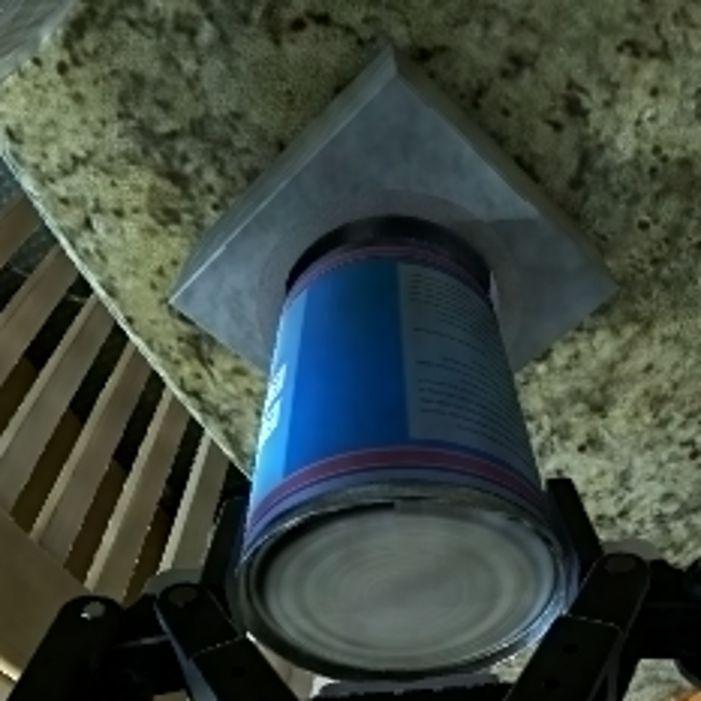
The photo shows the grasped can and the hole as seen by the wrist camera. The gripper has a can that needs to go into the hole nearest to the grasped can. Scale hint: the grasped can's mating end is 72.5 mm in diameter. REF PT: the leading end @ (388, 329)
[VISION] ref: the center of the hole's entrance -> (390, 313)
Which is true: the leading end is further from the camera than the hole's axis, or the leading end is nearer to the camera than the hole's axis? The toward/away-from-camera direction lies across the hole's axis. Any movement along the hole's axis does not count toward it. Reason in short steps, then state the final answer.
Leading end at (388, 329), hole at (390, 313)
Gap along the axis ≈ 4.7 mm
Pushed straight in, it lands at (387, 322)
Its miss has a component of 8.6 px further from the camera
Scale that way ≈ 2.44 px/mm
Offset = 8.6 / 2.44 = 3.5 mm
Answer: further
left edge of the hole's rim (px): (282, 318)
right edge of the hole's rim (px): (498, 306)
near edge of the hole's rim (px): (384, 215)
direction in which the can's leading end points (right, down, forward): [-0.11, -0.40, 0.91]
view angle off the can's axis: 34°
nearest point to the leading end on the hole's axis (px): (390, 320)
